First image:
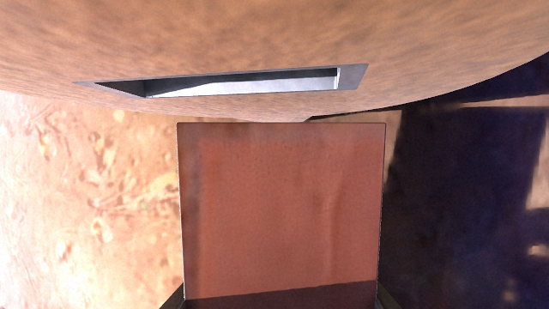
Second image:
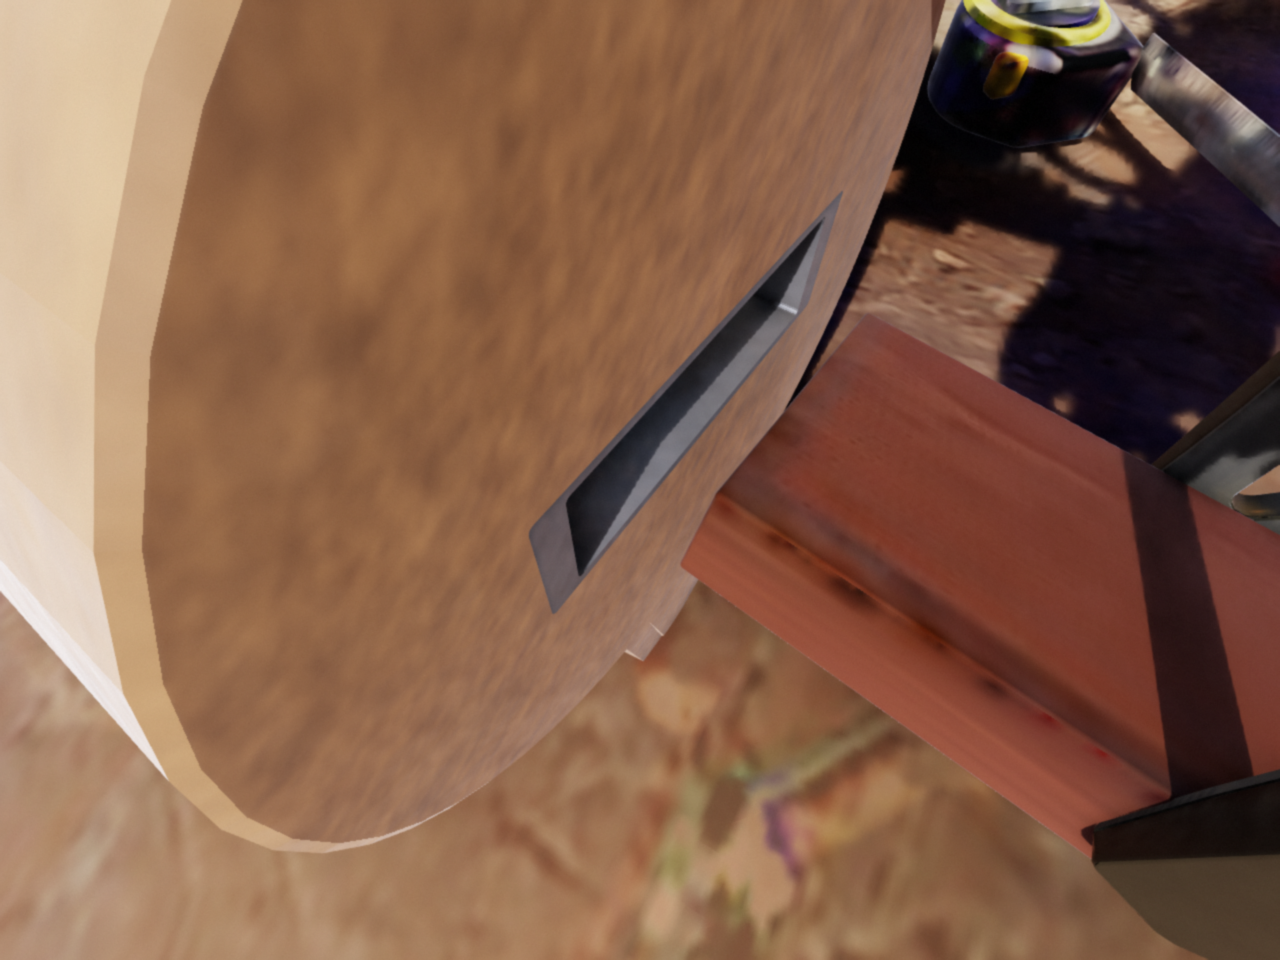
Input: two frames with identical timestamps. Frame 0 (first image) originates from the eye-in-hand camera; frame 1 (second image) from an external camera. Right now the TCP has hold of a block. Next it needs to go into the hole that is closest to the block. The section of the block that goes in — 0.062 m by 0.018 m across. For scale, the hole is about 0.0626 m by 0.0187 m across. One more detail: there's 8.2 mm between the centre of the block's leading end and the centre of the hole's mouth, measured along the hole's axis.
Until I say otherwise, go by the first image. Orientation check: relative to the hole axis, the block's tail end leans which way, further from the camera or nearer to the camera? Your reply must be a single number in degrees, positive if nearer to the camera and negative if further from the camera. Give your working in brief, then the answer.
Leading end at (280, 122)
50 mm back along its center line: (279, 265)
If it were straight, that would be at (279, 273)
The difference has a component of 7.9 px further from the camera
At about 1.45 px/mm, that's 7.9 / 1.45 = 5.4 mm
Its tail end leans asin(5.4 / 50) = 6° that way, so its leading end points nearer to the camera
Answer: -6
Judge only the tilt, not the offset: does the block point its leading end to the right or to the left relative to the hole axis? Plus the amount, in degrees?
Left, 1 deg
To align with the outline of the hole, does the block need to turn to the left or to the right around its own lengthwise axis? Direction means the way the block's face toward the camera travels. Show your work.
Across its leading end, its midline runs from (185, 122) to (375, 122)
Matched to the hole, that would run from (194, 122) to (381, 122)
So it's rolled about 12° to the right
Answer: Left
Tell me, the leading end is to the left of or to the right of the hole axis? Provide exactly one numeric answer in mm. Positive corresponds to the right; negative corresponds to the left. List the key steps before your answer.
Leading end at (280, 122), hole at (219, 86)
Gap along the axis ≈ 8.2 mm
Pushed straight in, it lands at (280, 97)
Its miss has a component of 60.5 px to the right
Scale that way ≈ 3.36 px/mm
Offset = 60.5 / 3.36 = 18.0 mm
Answer: 18.0
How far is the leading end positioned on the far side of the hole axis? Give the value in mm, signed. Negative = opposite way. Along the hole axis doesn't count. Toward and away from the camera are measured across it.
11.9
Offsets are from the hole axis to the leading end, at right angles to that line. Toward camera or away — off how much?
11.9 mm away from the camera.
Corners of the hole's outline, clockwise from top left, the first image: (92, 82), (340, 67), (337, 89), (144, 97)
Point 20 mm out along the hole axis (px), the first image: (219, 159)
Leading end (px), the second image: (784, 422)
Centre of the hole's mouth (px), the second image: (713, 381)
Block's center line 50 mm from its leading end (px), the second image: (1070, 597)
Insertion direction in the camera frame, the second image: [-0.82, -0.48, 0.31]
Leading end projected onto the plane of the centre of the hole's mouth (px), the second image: (742, 401)
